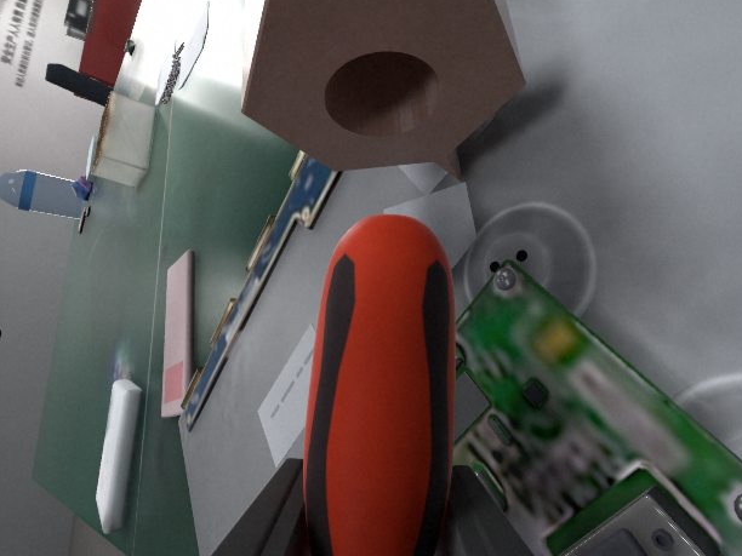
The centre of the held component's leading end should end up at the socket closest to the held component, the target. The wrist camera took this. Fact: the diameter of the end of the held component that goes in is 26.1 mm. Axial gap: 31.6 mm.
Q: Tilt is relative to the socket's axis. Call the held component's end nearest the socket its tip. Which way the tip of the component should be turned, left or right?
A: It should be turned to the left.
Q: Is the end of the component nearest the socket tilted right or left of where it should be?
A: right
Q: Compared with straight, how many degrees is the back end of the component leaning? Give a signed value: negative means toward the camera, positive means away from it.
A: +5°
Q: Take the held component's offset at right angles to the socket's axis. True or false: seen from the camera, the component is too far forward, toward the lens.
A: True
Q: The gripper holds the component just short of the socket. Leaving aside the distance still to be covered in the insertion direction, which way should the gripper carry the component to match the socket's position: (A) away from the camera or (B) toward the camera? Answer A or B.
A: A
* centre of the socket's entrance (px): (382, 100)
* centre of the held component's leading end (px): (392, 220)
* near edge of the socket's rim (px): (378, 51)
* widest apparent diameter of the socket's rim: 117 px
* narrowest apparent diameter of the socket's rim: 84 px
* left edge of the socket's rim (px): (325, 106)
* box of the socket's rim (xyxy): [324, 51, 440, 136]
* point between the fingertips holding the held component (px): (375, 525)
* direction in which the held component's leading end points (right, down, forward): [0.06, -0.98, 0.21]
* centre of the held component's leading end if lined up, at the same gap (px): (395, 225)
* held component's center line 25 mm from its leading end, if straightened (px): (405, 347)
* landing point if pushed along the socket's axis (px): (380, 92)
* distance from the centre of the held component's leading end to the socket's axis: 2.6 mm
